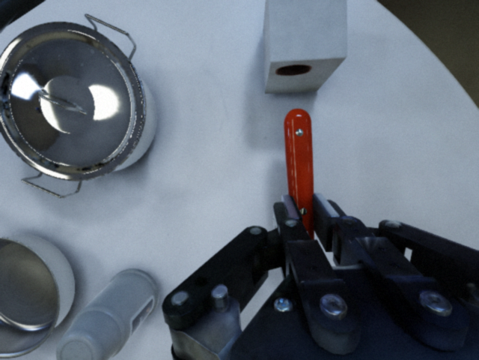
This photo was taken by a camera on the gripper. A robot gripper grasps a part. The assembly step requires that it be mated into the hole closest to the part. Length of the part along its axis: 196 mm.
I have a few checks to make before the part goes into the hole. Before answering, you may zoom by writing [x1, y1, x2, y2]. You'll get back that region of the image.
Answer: [190, 20, 370, 200]
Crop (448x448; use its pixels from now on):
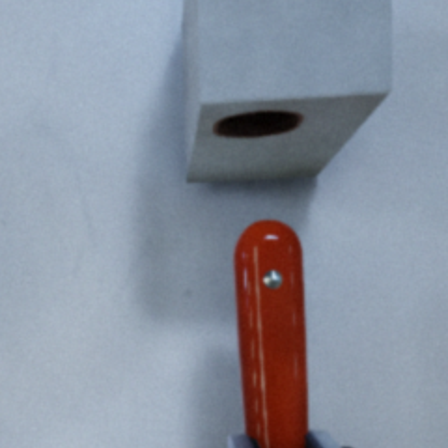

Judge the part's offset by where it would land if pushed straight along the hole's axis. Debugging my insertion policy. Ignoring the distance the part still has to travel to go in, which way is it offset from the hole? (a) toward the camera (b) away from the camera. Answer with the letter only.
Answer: b

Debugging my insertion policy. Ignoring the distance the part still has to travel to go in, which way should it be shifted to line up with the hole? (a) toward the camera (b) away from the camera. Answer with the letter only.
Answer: a

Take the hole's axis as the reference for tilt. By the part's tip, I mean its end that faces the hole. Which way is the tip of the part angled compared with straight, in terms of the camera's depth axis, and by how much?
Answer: Away from the camera, 2°

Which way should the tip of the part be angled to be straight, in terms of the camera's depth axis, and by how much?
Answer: Toward the camera, 2°

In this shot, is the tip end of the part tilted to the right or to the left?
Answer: It's tilted to the left.

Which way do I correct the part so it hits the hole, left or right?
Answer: left

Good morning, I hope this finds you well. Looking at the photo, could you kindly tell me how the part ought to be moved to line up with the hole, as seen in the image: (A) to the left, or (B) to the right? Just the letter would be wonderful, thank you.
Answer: A

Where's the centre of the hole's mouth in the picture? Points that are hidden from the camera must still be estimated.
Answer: [257, 124]

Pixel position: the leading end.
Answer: [265, 220]

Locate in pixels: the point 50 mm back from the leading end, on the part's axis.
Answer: [274, 409]

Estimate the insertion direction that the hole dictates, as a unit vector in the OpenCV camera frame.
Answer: [-0.04, -1.00, -0.06]

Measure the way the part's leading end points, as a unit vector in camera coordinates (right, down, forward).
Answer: [-0.05, -1.00, -0.01]

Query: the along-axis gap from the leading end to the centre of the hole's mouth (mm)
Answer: 22.5 mm

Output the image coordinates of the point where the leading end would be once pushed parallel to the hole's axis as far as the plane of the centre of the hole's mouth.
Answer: [263, 133]
